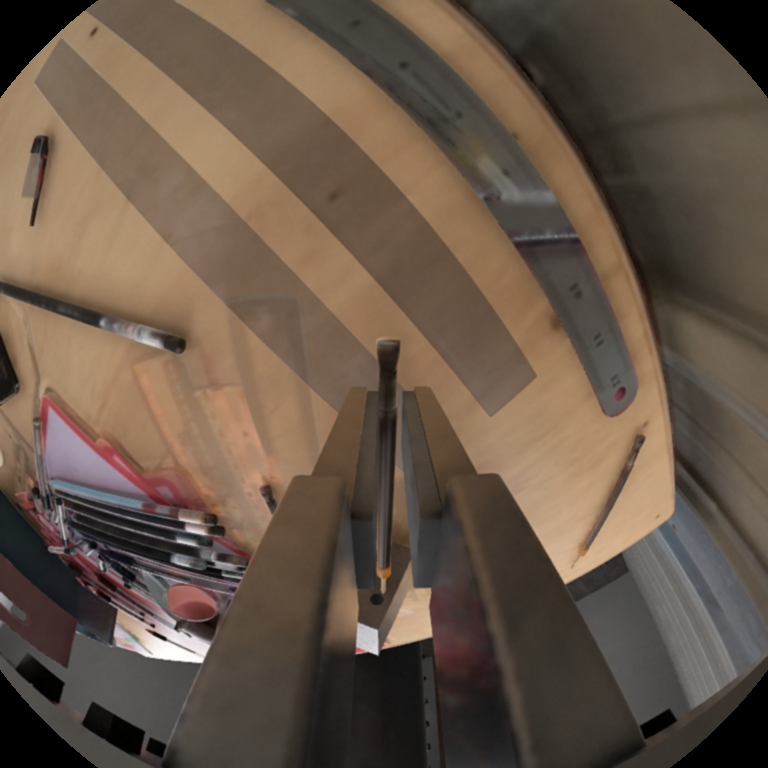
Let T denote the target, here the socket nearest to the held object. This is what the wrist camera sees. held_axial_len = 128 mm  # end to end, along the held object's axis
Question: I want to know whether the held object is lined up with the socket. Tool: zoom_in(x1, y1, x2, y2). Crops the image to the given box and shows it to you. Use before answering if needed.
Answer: zoom_in(340, 540, 440, 640)
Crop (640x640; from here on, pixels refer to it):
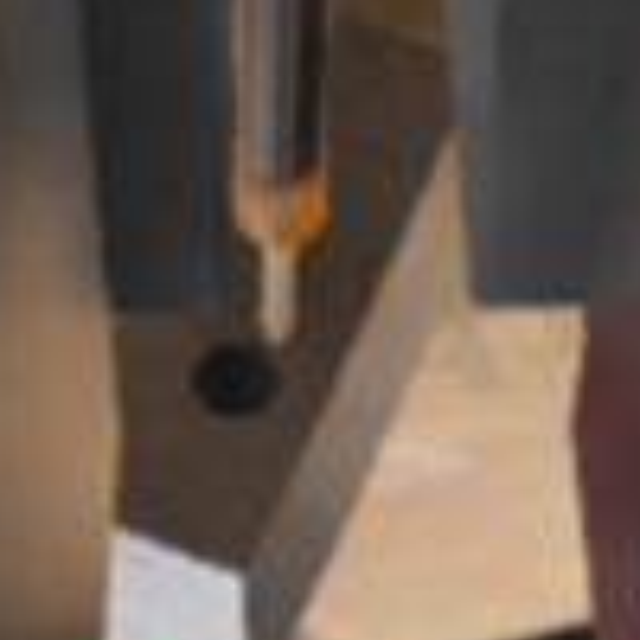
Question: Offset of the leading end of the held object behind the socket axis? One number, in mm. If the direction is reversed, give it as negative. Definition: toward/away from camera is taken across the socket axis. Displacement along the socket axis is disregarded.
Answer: 3.0
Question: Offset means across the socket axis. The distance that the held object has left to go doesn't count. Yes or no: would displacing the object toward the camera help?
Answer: Yes
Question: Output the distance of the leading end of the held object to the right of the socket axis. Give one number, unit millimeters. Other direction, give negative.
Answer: 3.1
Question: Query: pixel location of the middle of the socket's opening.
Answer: [236, 380]
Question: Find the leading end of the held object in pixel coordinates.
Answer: [276, 338]
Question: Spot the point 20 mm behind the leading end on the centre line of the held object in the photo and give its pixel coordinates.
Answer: [279, 219]
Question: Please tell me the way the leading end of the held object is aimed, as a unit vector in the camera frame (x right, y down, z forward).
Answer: [-0.01, 0.89, 0.46]
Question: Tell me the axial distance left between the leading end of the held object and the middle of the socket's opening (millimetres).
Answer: 1.7
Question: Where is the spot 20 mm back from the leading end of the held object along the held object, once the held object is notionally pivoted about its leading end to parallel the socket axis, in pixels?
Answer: [279, 218]
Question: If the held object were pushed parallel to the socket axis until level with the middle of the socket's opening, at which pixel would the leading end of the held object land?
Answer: [276, 347]
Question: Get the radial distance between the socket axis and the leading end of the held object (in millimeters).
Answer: 4.3
